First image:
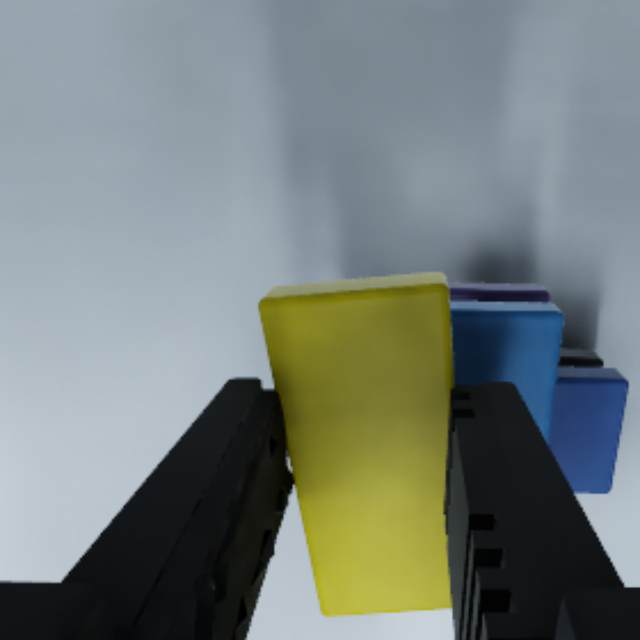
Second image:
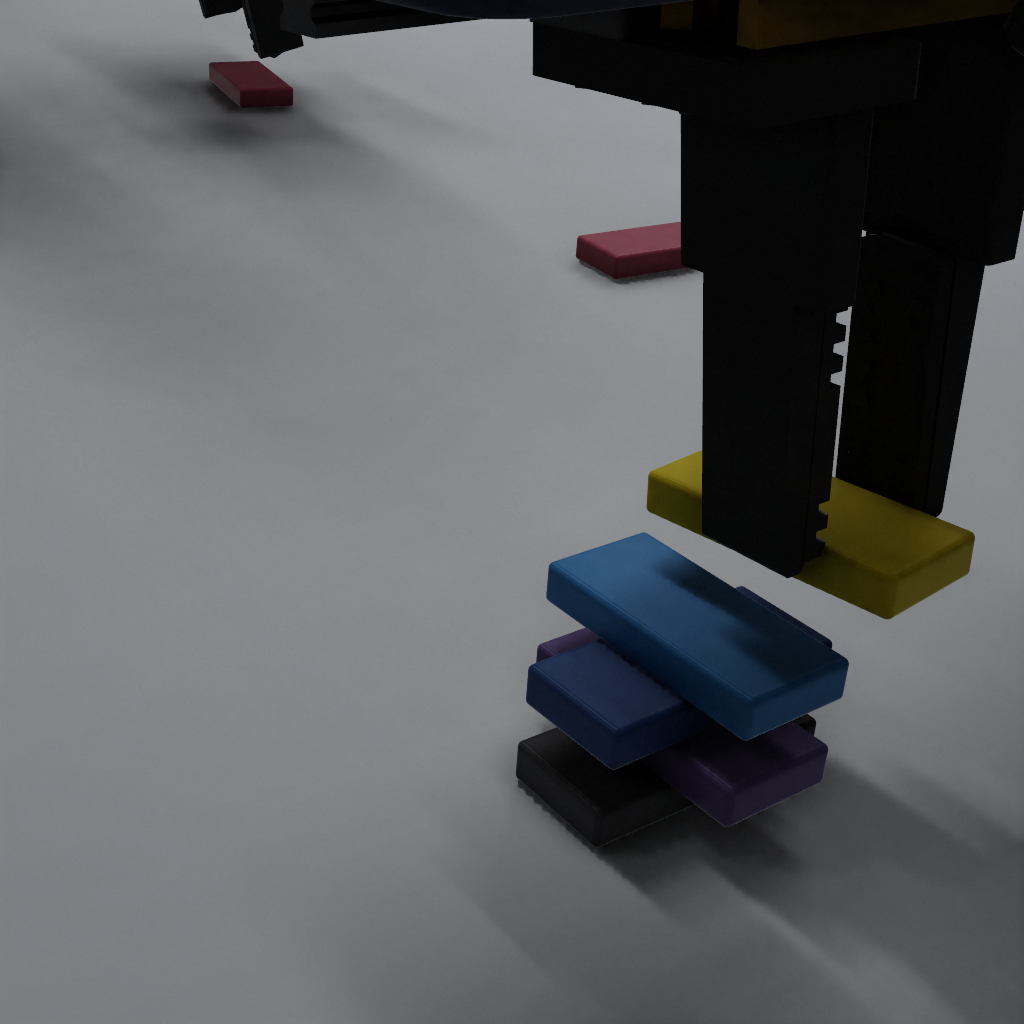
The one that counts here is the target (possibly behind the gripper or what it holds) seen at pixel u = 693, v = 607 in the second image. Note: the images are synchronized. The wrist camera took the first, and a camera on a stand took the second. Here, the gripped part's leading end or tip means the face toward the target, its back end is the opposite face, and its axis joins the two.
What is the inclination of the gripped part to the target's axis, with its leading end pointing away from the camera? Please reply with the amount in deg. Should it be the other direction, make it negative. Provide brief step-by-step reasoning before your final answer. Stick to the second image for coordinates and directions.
Leading end at [801, 542]
10 mm back along its center line: [808, 479]
If it were straight, that would be at [812, 480]
The difference has a component of 0.4 px away from the camera
At about 3.1 px/mm, that's 0.4 / 3.1 = 0.1 mm
Its back end leans asin(0.1 / 10) = 1° that way, so its leading end points toward the camera
Answer: -1

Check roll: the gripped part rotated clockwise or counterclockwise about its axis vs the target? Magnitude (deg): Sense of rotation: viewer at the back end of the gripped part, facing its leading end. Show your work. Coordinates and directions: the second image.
Across its leading end, its midline runs from [687, 492] to [931, 599]
Matched to the target, that would run from [697, 488] to [920, 604]
So it's rolled about 6° counterclockwise
Answer: 6° counterclockwise

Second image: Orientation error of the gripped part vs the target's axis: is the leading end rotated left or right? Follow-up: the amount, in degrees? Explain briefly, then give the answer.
Leading end at [801, 542]
10 mm back along its center line: [808, 479]
If it were straight, that would be at [812, 480]
The difference has a component of 3.6 px left
At about 7.3 px/mm, that's 3.6 / 7.3 = 0.5 mm
Its back end leans asin(0.5 / 10) = 3° that way, so its leading end points right
Answer: 3° right

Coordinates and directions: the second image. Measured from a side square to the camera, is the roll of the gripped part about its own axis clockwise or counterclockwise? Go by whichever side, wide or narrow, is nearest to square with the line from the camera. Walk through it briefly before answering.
Across its leading end, its midline runs from [687, 492] to [931, 599]
Square to the camera, that would run from [651, 526] to [957, 560]
So it's rolled about 35° clockwise
Answer: Clockwise

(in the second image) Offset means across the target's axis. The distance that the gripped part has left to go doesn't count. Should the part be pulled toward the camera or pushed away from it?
pulled

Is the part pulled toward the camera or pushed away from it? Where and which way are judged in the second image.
pushed
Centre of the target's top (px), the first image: [479, 459]
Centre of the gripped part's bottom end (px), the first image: [378, 448]
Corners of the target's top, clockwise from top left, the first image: [413, 308], [568, 311], [533, 583], [408, 579]
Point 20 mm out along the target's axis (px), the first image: [493, 539]
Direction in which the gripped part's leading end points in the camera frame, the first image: [0.00, -0.46, 0.89]
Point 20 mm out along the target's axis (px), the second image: [710, 483]
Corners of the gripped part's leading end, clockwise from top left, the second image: [643, 512], [729, 474], [971, 575], [888, 624]
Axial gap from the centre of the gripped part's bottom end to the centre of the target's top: 9.6 mm
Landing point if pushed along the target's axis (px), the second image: [791, 600]
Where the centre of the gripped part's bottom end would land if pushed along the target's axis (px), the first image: [383, 418]

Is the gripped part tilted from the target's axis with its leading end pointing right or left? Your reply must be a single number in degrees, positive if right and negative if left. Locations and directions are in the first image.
-1

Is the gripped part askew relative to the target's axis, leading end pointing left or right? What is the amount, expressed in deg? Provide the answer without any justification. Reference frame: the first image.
1° left
